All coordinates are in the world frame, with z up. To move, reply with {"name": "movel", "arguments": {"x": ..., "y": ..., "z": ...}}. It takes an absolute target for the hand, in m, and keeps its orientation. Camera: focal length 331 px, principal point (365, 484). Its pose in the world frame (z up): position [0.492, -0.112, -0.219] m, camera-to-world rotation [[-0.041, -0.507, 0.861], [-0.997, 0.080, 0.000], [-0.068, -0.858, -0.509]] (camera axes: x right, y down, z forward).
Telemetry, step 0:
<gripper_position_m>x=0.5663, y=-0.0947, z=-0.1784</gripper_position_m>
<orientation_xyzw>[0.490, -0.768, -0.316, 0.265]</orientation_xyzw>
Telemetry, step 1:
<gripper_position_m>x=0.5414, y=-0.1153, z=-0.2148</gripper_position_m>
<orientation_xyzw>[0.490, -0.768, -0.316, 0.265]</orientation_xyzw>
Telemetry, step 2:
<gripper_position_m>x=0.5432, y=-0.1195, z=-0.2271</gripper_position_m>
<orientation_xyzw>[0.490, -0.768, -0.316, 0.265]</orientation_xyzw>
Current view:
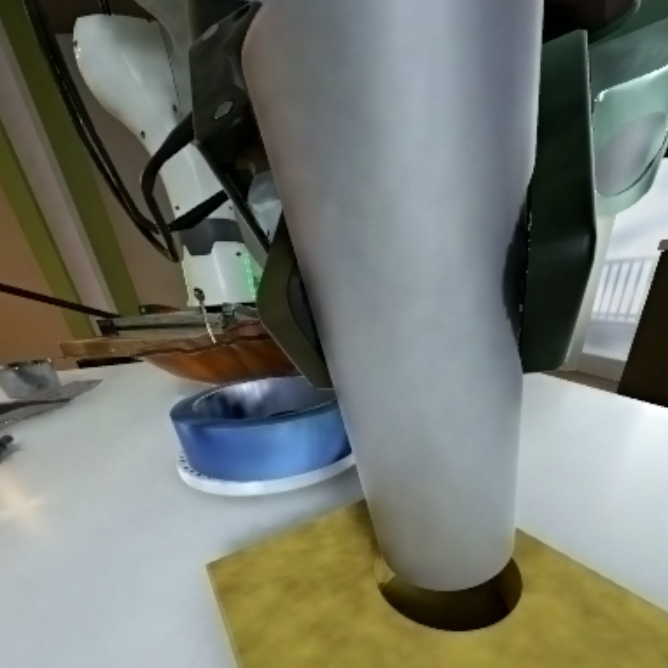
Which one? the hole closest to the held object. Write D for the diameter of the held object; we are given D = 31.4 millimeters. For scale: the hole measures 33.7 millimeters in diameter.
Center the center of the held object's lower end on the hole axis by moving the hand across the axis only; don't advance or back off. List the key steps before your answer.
Now at x=0.5432, y=-0.1195, z=-0.2271
Move by x=-0.0052, y=0.0006, z=0.0000
x: 0.5432 - 0.0052 = 0.5380
y: -0.1195 + 0.0006 = -0.1189
z: -0.2271 + 0.0000 = -0.2271
=> {"name": "movel", "arguments": {"x": 0.5380, "y": -0.1189, "z": -0.2271}}

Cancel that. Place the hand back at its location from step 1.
{"name": "movel", "arguments": {"x": 0.5414, "y": -0.1153, "z": -0.2148}}

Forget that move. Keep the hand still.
{"name": "movel", "arguments": {"x": 0.5432, "y": -0.1195, "z": -0.2271}}
